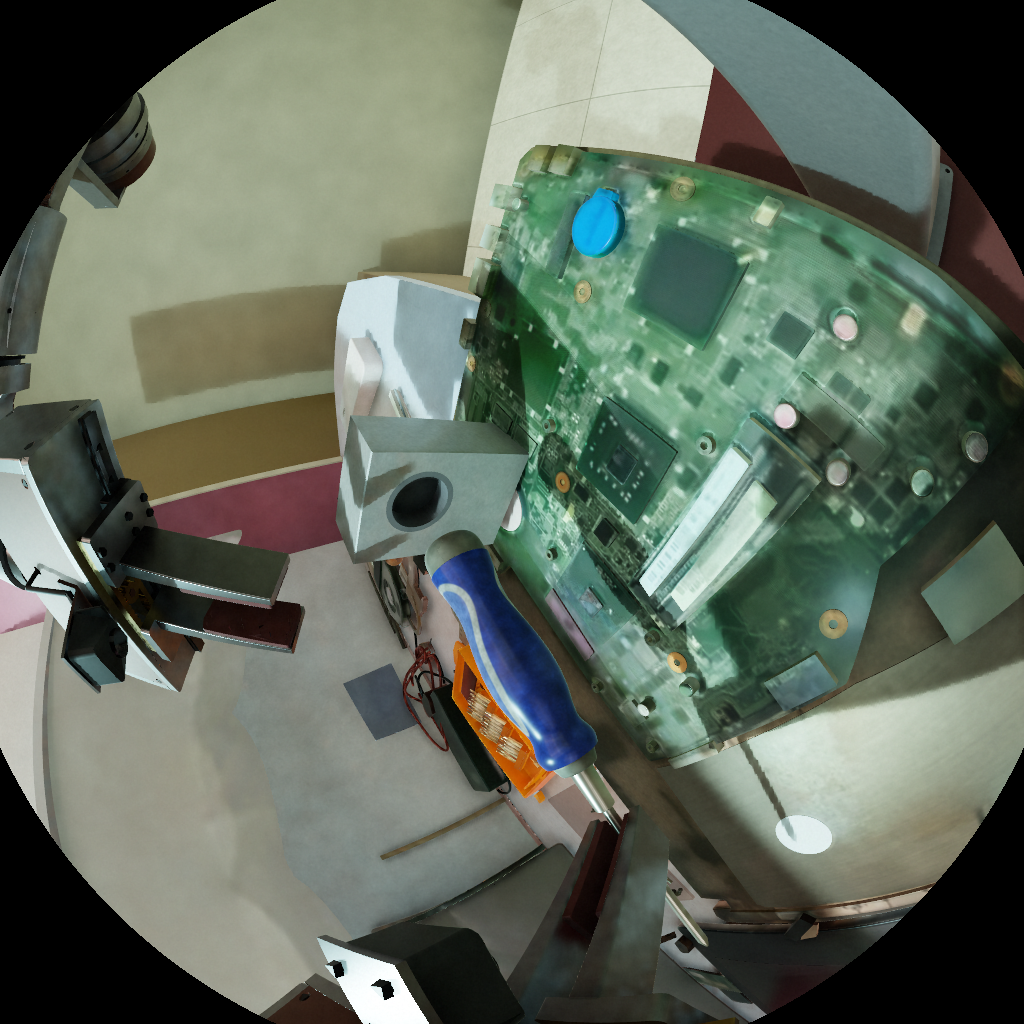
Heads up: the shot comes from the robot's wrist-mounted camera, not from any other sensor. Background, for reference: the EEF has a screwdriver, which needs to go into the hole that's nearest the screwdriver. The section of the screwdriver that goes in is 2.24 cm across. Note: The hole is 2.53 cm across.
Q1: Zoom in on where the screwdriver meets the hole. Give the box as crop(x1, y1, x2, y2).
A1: crop(300, 430, 660, 790)
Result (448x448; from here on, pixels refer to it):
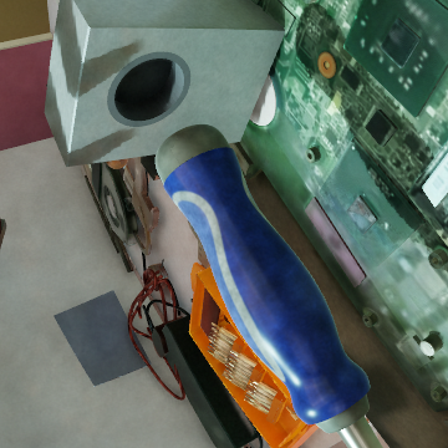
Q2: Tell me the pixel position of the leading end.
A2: (181, 136)
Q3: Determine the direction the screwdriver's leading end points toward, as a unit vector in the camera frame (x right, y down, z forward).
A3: [-0.50, -0.78, 0.39]
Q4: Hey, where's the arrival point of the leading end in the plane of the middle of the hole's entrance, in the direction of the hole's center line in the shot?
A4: (150, 91)
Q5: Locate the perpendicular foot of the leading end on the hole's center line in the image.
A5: (181, 136)
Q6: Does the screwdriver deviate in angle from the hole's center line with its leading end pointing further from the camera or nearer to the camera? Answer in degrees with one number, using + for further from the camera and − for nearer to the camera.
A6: -14
